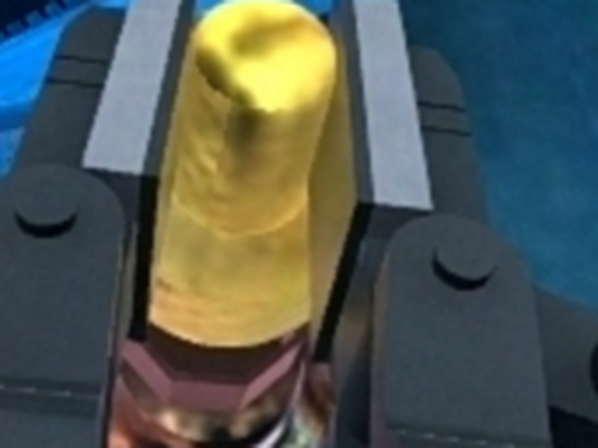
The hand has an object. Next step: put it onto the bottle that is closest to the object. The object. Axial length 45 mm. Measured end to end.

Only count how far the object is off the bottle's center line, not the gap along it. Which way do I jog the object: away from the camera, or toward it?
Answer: toward

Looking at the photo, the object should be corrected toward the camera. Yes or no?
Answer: Yes
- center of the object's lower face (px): (224, 234)
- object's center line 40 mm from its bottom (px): (259, 77)
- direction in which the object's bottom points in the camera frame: [-0.06, 0.48, 0.87]
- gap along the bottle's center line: 12.4 mm
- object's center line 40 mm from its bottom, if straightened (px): (256, 75)
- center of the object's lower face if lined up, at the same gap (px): (221, 265)
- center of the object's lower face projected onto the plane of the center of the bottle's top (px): (217, 269)
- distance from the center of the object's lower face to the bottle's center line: 4.9 mm
